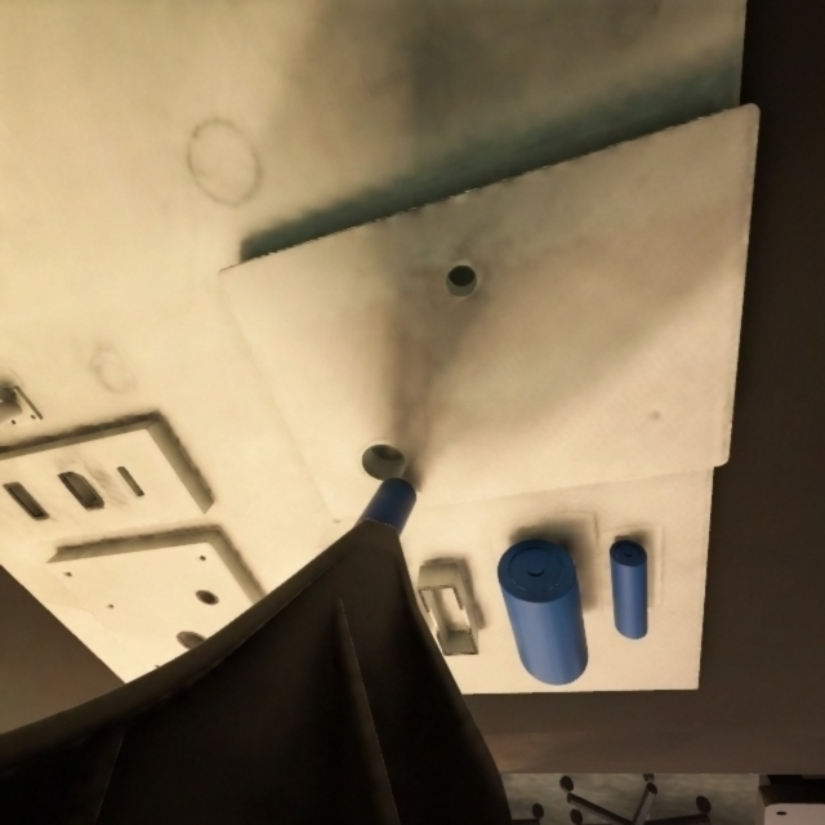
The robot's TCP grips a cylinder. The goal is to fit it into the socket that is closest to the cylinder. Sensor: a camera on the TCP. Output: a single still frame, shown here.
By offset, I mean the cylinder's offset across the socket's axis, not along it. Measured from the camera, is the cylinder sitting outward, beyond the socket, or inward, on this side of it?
Outward
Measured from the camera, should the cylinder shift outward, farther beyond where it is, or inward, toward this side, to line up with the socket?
Inward
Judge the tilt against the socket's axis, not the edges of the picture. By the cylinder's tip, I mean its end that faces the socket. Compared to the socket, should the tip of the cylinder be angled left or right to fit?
Left.
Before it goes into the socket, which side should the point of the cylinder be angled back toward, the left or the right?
It should be angled back toward the left.
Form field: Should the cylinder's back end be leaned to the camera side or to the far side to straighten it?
The back end should be leaned 6° to the far side.
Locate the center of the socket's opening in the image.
x=383, y=463
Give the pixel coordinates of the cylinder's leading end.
x=397, y=494
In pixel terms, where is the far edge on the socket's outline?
x=379, y=479
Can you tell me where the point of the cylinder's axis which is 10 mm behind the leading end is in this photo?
x=389, y=508
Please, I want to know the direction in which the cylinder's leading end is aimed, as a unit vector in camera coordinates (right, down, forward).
[0.27, -0.35, 0.90]
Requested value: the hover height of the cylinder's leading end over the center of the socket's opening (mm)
3
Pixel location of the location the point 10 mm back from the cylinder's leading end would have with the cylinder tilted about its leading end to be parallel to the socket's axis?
x=393, y=512
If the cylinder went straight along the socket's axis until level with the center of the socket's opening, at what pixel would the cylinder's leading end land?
x=399, y=488
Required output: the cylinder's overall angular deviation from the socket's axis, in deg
12
